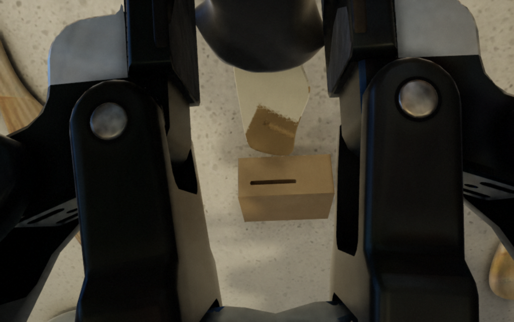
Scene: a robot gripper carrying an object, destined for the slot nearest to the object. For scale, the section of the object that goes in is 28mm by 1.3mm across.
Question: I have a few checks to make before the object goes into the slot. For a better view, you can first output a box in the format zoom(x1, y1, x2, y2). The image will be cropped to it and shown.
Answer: zoom(150, 10, 380, 240)
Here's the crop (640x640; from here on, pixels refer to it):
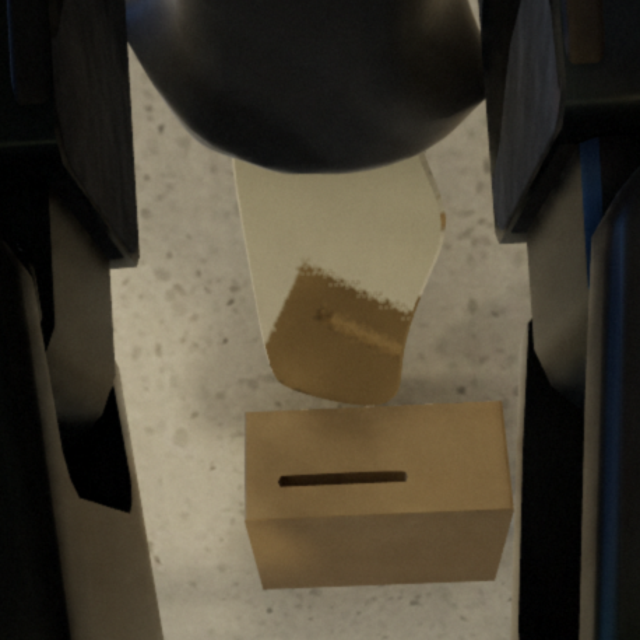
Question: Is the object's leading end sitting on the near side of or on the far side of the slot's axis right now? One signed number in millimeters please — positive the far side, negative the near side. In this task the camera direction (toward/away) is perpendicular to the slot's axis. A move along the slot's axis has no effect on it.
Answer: 17.2
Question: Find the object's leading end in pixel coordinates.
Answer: (335, 399)
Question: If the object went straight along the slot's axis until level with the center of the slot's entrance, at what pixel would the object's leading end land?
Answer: (336, 411)
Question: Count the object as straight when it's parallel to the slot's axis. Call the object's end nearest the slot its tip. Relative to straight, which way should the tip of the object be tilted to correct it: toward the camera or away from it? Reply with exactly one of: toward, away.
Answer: toward
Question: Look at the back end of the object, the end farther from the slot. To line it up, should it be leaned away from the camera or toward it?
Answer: Away
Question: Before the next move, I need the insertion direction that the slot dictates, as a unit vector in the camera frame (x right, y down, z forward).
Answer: [0.06, 0.45, 0.89]
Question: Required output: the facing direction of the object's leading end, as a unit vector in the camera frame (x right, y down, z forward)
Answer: [0.05, 0.20, 0.98]
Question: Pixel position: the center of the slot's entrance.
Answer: (342, 478)
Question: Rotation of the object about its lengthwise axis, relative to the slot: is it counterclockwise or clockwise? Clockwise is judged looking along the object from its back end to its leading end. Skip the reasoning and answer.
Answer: Clockwise
